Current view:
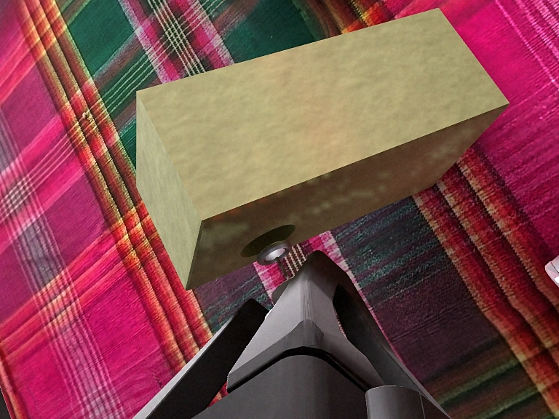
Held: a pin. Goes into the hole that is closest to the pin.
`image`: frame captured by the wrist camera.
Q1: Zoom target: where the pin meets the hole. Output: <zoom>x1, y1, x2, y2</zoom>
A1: <zoom>230, 210, 330, 310</zoom>
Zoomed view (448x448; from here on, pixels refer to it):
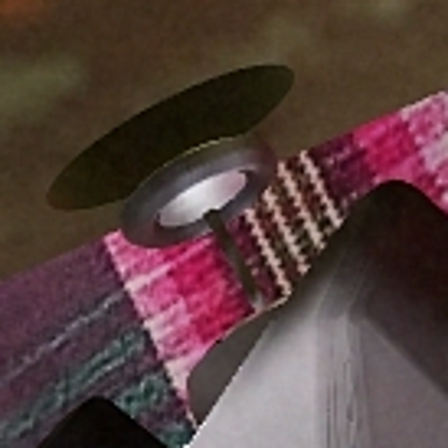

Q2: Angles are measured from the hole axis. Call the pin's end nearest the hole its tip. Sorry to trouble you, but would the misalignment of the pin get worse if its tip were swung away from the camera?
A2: Yes

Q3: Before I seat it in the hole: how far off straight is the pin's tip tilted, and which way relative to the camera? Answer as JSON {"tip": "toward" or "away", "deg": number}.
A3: {"tip": "away", "deg": 5.6}

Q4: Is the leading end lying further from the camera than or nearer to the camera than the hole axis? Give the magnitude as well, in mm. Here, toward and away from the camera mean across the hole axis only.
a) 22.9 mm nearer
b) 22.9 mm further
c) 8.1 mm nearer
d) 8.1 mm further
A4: d

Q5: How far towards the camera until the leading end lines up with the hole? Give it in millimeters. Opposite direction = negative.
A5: +8.1

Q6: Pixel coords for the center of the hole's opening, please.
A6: (171, 139)

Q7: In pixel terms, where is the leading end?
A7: (188, 173)

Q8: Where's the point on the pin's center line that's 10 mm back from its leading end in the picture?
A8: (252, 289)

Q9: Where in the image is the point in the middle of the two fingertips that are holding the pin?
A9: (294, 351)

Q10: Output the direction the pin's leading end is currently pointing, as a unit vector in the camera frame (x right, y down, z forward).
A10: [-0.46, -0.80, 0.39]

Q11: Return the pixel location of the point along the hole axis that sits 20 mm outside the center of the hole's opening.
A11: (307, 392)

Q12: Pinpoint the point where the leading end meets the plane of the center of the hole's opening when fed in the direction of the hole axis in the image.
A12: (184, 165)
